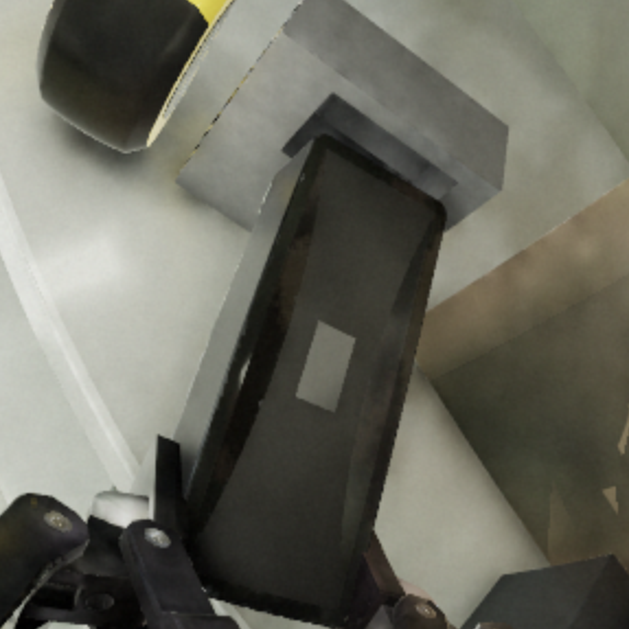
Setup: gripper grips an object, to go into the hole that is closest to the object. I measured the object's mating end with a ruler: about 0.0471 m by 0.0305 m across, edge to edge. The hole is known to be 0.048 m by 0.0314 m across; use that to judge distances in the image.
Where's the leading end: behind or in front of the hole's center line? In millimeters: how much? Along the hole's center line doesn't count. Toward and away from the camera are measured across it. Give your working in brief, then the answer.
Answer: Leading end at (360, 187), hole at (367, 166)
Gap along the axis ≈ 5.9 mm
Pushed straight in, it lands at (364, 174)
Its miss has a component of 8.6 px away from the viewer
Scale that way ≈ 2.33 px/mm
Offset = 8.6 / 2.33 = 3.7 mm
Final answer: Behind, 3.7 mm

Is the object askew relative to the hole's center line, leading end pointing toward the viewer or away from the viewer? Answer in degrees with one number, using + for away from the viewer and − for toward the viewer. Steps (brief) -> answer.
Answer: Leading end at (360, 187)
50 mm back along its center line: (313, 335)
If it were straight, that would be at (315, 318)
The difference has a component of 20.4 px away from the viewer
At about 2.0 px/mm, that's 20.4 / 2.0 = 10.2 mm
Its rear end leans asin(10.2 / 50) = 12° that way, so its leading end points toward the viewer
Final answer: -12

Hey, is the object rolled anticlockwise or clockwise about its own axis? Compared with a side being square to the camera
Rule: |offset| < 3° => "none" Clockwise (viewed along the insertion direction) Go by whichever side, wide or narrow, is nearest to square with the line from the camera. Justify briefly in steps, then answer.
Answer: Across its leading end, its midline runs from (298, 151) to (418, 220)
Square to the camera, that would run from (291, 164) to (429, 209)
So it's rolled about 21° clockwise
Final answer: Clockwise

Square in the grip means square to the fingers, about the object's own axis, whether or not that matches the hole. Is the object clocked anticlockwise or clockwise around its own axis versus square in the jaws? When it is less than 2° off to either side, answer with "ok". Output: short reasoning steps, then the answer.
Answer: Across its leading end, its midline runs from (298, 151) to (418, 220)
Square in the fingers, that would run from (297, 151) to (419, 220)
So it's rolled about 1° clockwise
Final answer: ok
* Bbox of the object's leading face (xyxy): [278, 128, 447, 235]
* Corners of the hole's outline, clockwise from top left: (332, 91), (459, 183), (398, 230), (279, 150)
